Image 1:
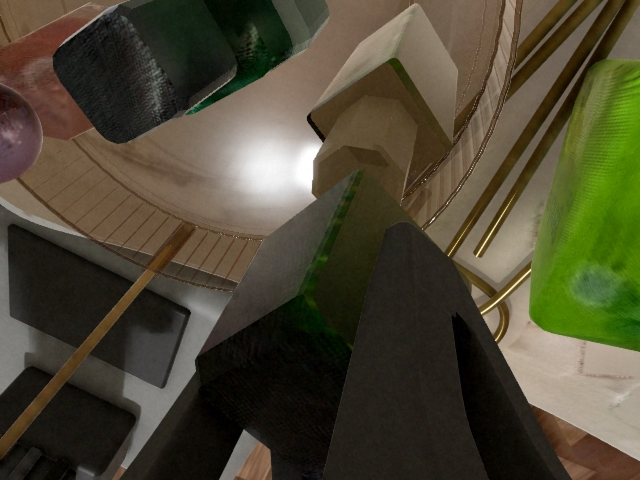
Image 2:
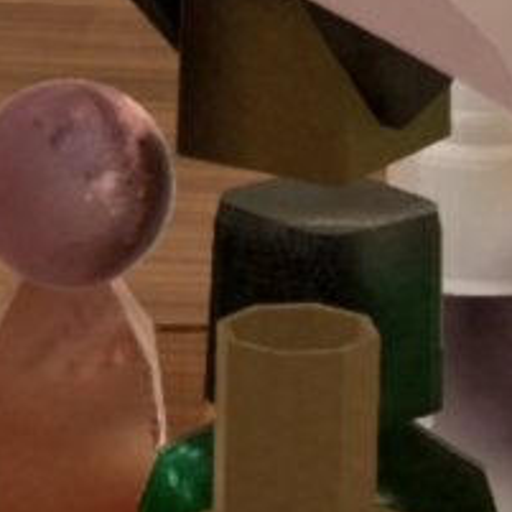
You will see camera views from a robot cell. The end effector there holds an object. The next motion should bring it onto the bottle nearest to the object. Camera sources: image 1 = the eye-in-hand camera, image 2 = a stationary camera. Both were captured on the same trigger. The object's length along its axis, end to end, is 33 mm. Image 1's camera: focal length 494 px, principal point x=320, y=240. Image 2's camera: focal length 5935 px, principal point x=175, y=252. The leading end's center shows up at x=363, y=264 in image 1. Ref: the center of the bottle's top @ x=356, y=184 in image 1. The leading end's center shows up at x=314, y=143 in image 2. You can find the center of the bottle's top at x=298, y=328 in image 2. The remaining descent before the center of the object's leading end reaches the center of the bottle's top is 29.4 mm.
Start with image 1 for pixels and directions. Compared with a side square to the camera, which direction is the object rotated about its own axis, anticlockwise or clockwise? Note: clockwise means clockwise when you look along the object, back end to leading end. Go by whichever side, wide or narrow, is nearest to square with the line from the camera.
Clockwise
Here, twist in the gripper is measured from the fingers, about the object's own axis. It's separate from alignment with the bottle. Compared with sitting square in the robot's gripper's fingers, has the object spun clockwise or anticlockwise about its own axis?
Anticlockwise
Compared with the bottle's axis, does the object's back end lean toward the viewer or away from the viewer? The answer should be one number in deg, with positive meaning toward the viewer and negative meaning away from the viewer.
-1
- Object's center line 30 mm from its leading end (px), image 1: x=325, y=396
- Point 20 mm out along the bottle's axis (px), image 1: x=338, y=231
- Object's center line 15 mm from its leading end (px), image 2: x=316, y=39
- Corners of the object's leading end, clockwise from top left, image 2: x=170, y=154, x=289, y=100, x=457, y=132, x=340, y=188
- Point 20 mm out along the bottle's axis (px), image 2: x=301, y=193
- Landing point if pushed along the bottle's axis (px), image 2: x=309, y=344
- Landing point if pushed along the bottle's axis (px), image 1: x=386, y=188
